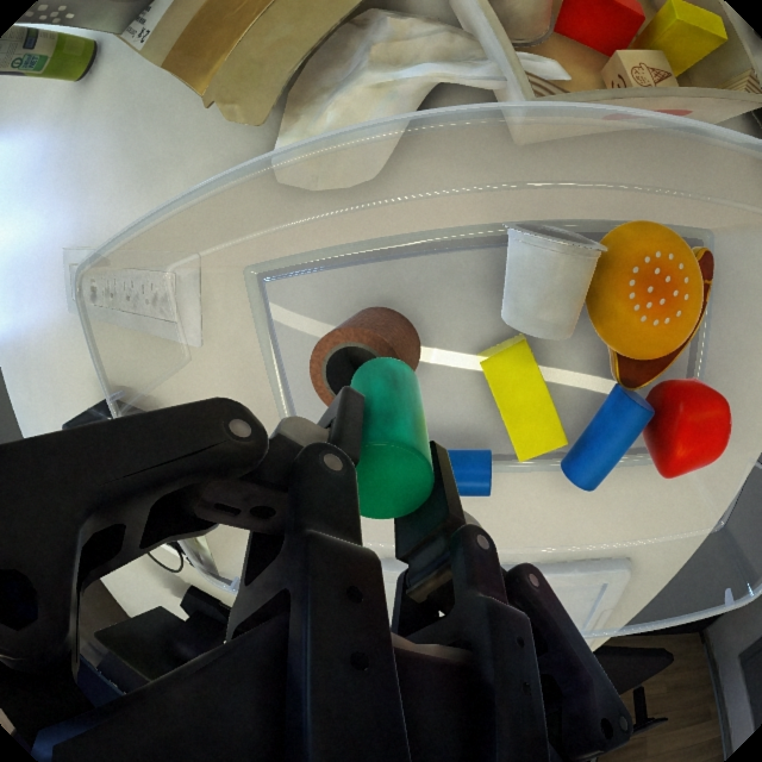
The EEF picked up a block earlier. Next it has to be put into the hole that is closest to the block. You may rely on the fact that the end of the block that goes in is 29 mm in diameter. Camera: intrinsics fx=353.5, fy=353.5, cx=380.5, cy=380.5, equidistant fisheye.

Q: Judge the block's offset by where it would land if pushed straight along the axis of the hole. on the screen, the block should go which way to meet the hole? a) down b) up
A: a

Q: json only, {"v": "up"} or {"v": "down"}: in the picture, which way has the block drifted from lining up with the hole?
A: {"v": "up"}

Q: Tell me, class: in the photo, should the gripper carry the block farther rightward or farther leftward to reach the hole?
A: It should carry it farther leftward.

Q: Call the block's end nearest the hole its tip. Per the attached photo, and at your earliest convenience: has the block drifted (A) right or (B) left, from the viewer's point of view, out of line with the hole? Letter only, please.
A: A

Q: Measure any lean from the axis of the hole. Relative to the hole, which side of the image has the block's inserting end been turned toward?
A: Left
